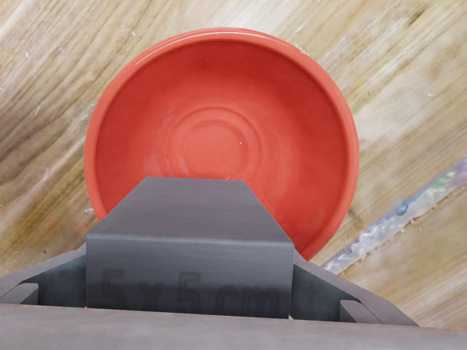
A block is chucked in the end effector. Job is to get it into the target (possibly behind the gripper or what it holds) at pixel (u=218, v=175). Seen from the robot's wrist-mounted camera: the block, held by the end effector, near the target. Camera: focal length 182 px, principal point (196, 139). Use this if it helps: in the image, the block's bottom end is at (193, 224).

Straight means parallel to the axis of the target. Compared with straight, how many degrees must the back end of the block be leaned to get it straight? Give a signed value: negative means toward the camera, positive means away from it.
+5°

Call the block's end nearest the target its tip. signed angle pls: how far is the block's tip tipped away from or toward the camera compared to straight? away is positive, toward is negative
+5°

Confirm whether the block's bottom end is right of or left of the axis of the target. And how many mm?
left, 15.8 mm

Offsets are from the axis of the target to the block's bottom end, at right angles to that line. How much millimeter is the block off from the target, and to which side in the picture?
15.8 mm to the left

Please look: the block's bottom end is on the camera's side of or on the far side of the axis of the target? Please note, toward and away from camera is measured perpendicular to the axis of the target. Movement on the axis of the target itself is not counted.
far side

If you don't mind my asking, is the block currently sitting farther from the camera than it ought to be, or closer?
farther

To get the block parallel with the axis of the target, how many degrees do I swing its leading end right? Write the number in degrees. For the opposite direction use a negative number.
1

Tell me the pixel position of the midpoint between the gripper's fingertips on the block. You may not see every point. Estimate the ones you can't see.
(191, 249)

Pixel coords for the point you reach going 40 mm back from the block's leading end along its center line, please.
(189, 290)

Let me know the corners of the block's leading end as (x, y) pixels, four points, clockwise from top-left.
(146, 175), (244, 179), (238, 272), (144, 267)

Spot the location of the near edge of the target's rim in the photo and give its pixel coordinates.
(213, 37)

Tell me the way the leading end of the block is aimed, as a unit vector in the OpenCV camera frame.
[0.01, -0.08, 1.00]

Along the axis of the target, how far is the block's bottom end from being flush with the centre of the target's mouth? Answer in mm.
11.3 mm

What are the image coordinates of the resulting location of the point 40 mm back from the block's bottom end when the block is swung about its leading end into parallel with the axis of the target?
(187, 298)
